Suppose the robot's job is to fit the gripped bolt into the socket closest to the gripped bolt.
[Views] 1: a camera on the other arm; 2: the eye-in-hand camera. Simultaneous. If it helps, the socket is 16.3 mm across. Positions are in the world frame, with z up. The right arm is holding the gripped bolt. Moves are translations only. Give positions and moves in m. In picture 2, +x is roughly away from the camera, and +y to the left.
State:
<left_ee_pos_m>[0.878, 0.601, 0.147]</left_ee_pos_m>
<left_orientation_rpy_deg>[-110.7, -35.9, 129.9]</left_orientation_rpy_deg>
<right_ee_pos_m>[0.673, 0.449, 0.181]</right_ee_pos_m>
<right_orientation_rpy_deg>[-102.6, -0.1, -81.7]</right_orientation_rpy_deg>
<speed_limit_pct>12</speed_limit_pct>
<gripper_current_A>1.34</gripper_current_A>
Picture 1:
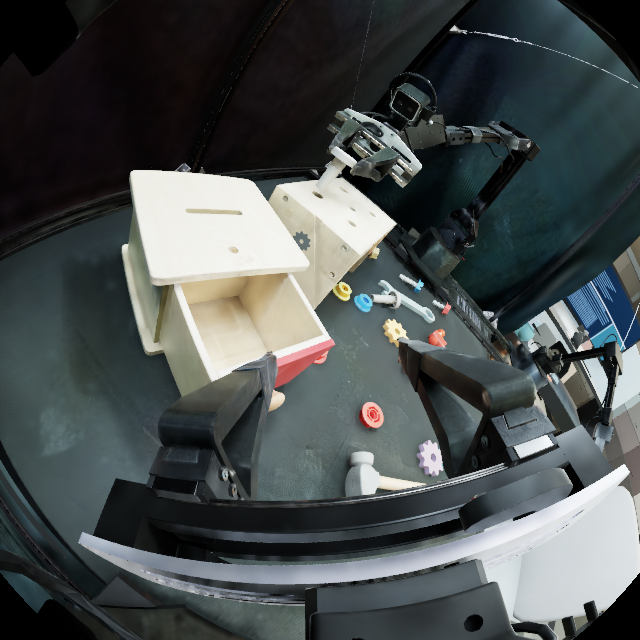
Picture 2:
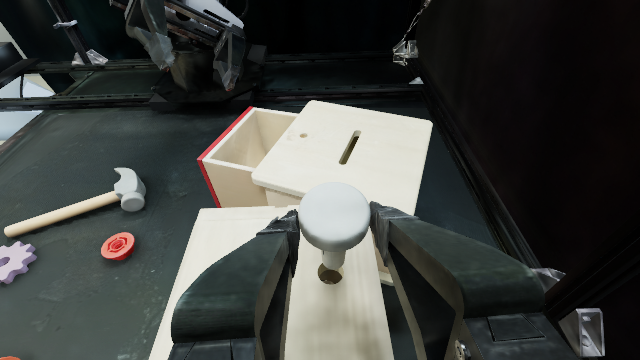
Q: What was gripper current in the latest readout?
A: 1.34 A
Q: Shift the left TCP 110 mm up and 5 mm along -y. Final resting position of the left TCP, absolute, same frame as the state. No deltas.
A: [0.878, 0.596, 0.257]
